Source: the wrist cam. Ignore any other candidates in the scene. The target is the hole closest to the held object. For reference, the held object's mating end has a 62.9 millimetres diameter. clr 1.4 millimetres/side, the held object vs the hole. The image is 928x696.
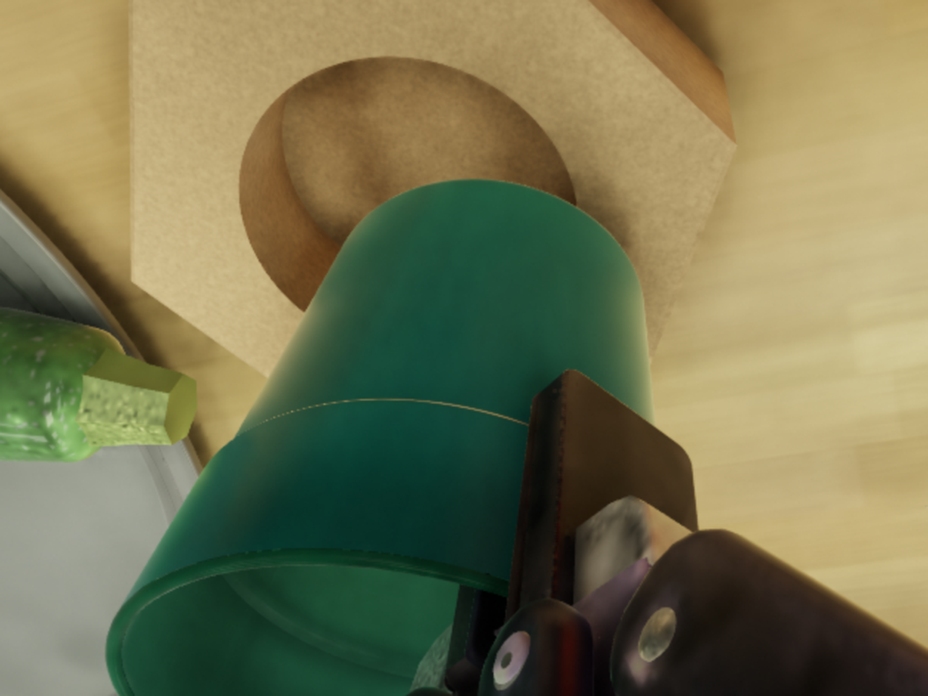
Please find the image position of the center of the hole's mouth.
(406, 221)
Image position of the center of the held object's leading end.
(489, 297)
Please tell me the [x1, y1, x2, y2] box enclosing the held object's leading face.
[342, 174, 639, 397]
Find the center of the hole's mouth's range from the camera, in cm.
18.3 cm
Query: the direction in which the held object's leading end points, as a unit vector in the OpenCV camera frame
[0.12, -0.64, 0.76]
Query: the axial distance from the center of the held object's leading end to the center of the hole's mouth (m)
0.0052
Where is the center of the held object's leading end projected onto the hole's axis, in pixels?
(400, 235)
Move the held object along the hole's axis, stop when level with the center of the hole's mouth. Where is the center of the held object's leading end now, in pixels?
(492, 281)
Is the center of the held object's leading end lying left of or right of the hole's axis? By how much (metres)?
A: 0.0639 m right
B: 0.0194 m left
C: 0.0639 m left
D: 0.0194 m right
D
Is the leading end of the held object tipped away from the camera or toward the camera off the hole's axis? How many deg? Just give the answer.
7 degrees toward
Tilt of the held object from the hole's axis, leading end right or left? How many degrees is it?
2 degrees left
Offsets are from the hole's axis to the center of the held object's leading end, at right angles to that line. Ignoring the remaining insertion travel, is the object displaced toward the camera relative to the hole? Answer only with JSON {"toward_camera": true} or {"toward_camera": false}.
{"toward_camera": false}
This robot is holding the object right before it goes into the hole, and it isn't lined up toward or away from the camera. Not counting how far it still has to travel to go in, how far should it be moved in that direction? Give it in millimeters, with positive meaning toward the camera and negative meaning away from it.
+7.5 mm
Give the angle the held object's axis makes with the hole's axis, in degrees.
7
